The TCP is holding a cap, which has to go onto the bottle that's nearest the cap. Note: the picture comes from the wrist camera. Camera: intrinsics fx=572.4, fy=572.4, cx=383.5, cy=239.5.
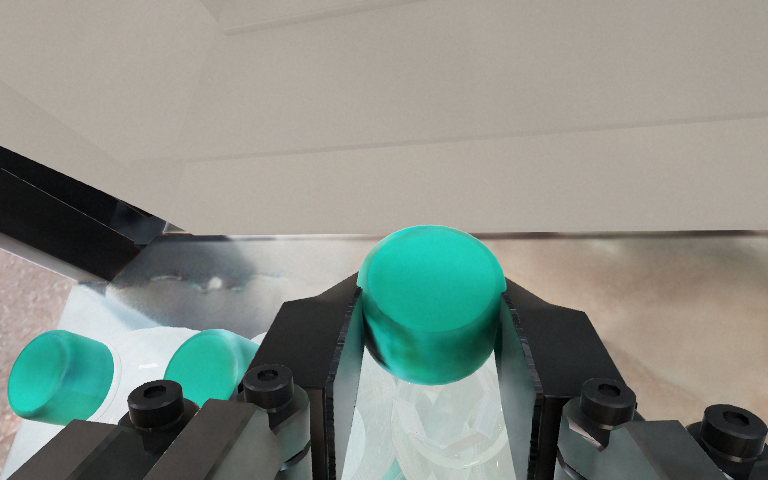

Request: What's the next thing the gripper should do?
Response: Swing the cap's tail end 19° left and 14° down in the image, pivoting on its leading end. Shift the cap 3.8 mm left and 12.0 mm down in the image. Then push it straight on.
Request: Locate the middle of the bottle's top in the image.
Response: (439, 394)
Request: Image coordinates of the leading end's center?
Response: (429, 322)
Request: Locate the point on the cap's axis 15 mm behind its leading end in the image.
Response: (431, 284)
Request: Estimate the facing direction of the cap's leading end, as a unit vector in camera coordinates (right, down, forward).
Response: [0.03, 0.64, 0.77]
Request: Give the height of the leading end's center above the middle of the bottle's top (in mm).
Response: 20.1 mm
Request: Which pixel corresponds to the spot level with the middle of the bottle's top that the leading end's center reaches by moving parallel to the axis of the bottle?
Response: (452, 345)
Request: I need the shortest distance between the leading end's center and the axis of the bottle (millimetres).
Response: 12.6 mm
